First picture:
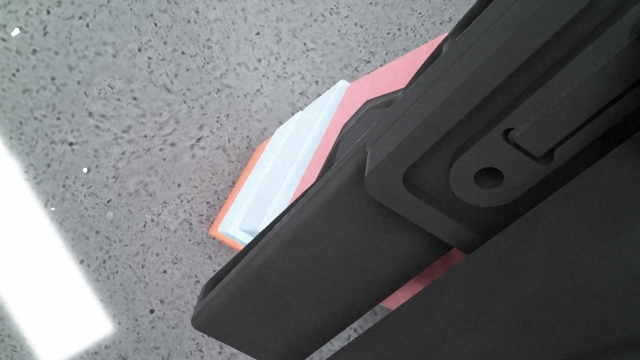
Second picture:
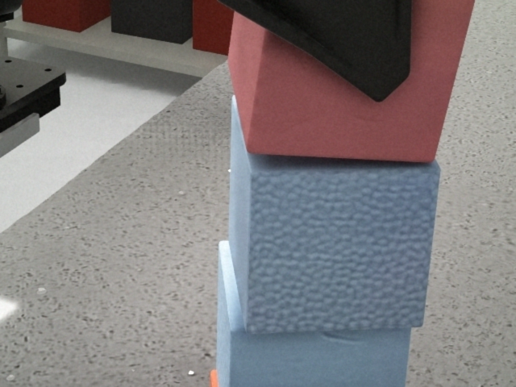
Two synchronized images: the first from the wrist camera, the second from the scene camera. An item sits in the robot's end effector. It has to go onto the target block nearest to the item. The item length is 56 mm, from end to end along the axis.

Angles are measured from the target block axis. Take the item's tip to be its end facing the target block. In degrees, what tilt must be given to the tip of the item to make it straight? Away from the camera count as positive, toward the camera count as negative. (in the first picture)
+8.6°

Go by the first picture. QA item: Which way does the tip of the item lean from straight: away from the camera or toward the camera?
The tip leans 8.6° toward the camera.

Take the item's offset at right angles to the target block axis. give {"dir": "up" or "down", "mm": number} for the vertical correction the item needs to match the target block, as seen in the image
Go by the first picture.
{"dir": "up", "mm": 2.3}

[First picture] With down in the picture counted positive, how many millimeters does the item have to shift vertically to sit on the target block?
-2.3 mm

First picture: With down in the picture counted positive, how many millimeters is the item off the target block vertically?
2.3 mm
